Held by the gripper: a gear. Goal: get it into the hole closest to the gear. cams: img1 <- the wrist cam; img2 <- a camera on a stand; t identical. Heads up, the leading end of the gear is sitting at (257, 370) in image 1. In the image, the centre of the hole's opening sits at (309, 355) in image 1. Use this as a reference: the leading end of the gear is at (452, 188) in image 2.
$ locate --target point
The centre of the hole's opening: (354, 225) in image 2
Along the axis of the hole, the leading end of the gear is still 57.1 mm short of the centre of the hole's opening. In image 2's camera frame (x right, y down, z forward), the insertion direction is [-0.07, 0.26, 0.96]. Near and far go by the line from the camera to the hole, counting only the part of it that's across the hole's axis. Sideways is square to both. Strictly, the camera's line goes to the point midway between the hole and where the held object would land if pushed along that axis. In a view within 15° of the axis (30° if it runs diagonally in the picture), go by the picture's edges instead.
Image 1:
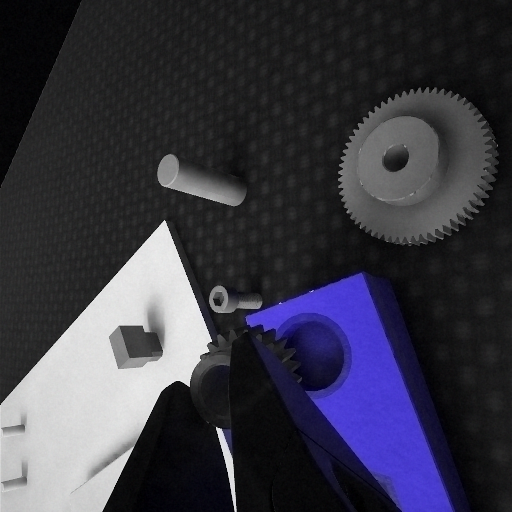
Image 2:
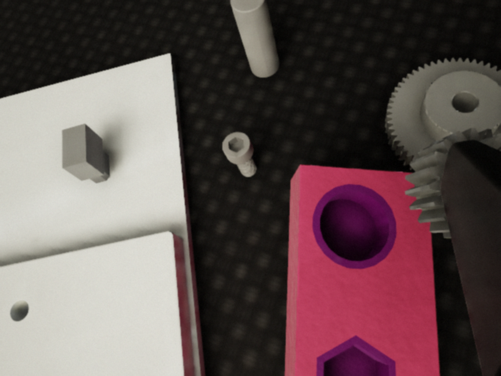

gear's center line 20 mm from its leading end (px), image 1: (223, 390)
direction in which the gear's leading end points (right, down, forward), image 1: [0.34, 0.03, 0.94]
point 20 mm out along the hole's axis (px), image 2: (374, 214)
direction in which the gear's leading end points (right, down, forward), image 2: [-0.09, 0.14, 0.99]
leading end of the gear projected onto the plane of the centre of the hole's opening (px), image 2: (366, 229)
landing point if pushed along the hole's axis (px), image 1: (321, 355)

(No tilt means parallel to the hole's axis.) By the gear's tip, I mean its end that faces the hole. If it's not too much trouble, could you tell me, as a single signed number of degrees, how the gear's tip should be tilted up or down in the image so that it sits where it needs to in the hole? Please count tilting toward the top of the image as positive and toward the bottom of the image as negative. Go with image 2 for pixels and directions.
-7°

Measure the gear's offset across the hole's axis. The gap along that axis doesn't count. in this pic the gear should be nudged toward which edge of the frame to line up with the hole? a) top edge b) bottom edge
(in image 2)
a

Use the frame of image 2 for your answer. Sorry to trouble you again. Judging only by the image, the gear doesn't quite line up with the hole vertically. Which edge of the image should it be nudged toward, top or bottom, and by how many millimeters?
Top, 3.1 mm

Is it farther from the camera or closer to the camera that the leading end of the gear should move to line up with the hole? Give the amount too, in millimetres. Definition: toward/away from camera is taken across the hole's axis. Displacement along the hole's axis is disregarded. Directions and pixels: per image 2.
closer, 3.1 mm

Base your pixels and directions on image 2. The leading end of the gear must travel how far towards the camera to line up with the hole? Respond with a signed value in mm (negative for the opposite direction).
3.1

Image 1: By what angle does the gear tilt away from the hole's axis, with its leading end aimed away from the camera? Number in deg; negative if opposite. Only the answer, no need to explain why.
2

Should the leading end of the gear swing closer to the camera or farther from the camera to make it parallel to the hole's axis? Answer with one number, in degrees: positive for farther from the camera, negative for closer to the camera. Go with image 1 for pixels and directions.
-2
